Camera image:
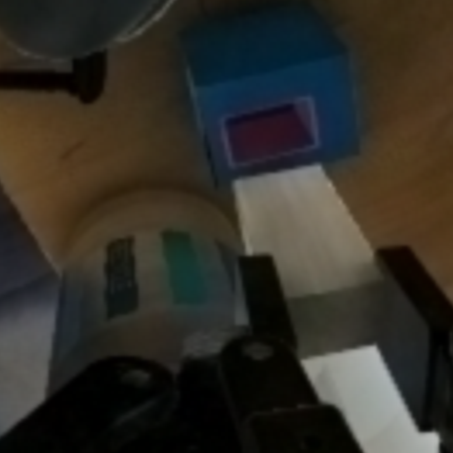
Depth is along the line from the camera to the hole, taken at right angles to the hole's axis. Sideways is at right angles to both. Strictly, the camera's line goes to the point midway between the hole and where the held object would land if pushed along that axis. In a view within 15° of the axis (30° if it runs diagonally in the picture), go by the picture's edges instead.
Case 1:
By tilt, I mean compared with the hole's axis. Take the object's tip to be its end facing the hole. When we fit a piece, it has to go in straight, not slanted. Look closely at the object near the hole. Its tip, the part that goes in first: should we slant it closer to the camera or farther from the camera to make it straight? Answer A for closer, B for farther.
A
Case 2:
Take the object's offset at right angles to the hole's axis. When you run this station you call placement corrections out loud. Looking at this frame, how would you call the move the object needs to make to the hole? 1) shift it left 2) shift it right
2
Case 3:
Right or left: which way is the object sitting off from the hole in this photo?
left
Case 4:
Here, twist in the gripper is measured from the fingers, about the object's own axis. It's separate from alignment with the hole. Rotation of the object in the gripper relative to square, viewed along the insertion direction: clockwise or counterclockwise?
Counterclockwise
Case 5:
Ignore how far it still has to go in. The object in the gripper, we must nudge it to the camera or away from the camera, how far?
To the camera, 5 mm.
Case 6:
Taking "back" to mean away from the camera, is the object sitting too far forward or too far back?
too far back
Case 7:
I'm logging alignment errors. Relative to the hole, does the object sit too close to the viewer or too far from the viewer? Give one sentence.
It sits too far from the viewer.
